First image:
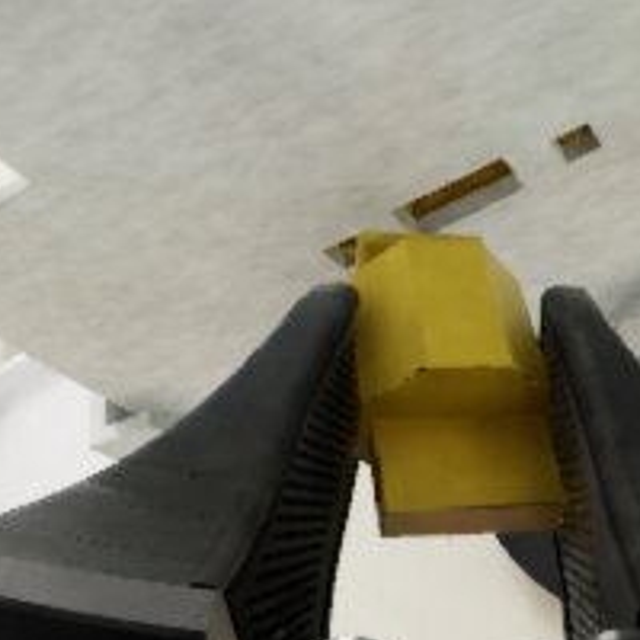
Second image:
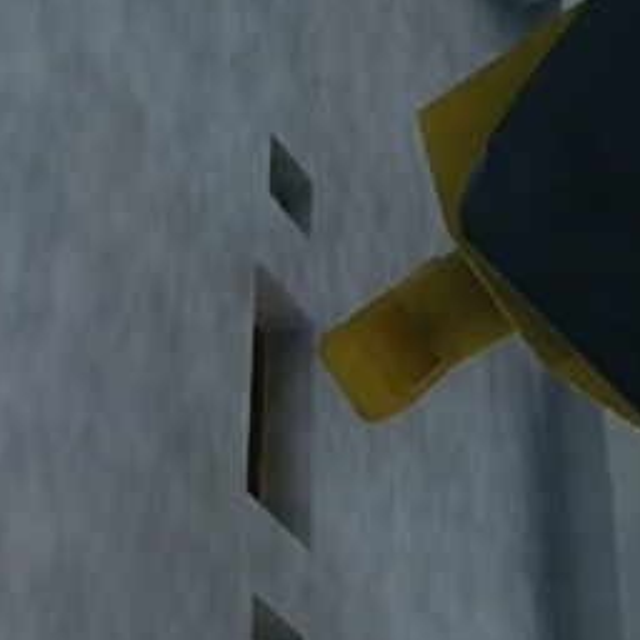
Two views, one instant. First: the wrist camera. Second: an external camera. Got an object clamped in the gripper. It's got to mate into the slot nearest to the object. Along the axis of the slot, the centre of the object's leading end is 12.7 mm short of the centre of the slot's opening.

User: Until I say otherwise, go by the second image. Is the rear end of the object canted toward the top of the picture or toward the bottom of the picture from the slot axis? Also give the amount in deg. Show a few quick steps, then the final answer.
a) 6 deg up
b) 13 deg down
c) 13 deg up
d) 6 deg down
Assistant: Leading end at (383, 350)
10 mm back along its center line: (502, 280)
If it were straight, that would be at (520, 309)
The difference has a component of 33.2 px toward the top of the picture
At about 14.75 px/mm, that's 33.2 / 14.75 = 2.3 mm
Its rear end leans asin(2.3 / 10) = 13° that way, so its leading end points toward the bottom of the picture
Answer: c
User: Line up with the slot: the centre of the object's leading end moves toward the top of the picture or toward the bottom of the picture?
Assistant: down
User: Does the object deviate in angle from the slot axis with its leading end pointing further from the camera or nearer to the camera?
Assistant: further
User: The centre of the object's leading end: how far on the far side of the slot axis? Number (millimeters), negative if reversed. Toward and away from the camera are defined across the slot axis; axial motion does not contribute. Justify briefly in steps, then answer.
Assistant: The second image: leading end at (383, 350), slot at (284, 400)
The first image: leading end at (418, 247), slot at (458, 201)
Let g be the gap along the axis, d the offset away from the second image's camera, and s the offset downward in the second image
s ≈ -1.6 mm
In the second image it looks 7.7 mm out along the axis: 0.91 g + 0.41 d = 7.7
In the first image it looks -7.7 mm across the axis (right is positive): 0.88 d - 0.47 s = -7.7
Solving: g = 12.8 mm, d = -9.6 mm
Answer: -9.6
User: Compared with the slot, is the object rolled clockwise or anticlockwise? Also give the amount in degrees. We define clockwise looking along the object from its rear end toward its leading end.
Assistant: 41 deg clockwise
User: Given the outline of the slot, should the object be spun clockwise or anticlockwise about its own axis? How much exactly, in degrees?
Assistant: 41 deg anticlockwise
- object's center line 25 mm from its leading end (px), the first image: (440, 358)
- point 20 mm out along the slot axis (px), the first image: (477, 295)
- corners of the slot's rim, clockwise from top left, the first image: (392, 213), (501, 161), (523, 188), (418, 238)
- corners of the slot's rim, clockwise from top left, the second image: (260, 266), (314, 324), (310, 543), (251, 486)
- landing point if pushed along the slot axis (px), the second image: (227, 395)
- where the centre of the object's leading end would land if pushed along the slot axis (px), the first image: (409, 188)
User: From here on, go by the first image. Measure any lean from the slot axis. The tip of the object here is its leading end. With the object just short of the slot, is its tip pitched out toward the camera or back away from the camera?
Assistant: Back away from the camera
